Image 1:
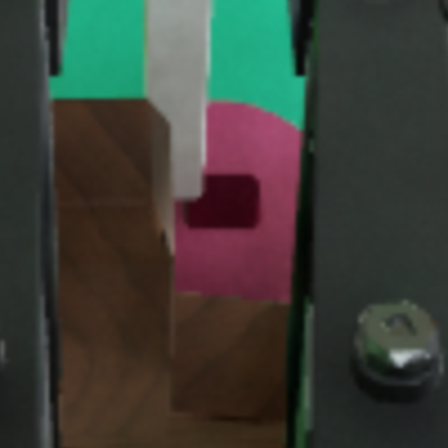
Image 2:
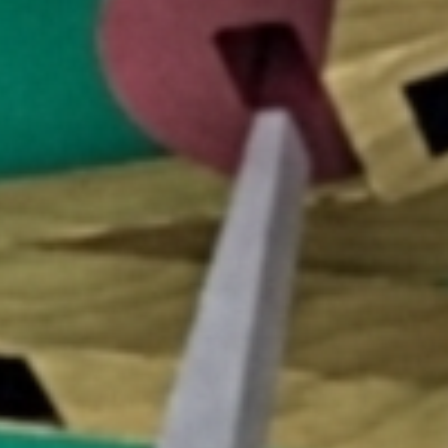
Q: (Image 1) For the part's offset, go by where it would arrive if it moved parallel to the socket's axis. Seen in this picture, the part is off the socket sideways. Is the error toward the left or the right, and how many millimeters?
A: Toward the left, 6.1 mm

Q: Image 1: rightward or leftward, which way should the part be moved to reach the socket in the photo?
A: rightward

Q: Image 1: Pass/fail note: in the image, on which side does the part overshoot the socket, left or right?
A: Left

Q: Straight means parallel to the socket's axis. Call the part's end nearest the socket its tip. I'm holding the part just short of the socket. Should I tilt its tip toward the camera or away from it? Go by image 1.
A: Away from the camera.

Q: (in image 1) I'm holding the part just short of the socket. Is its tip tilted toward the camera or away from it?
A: Toward the camera.
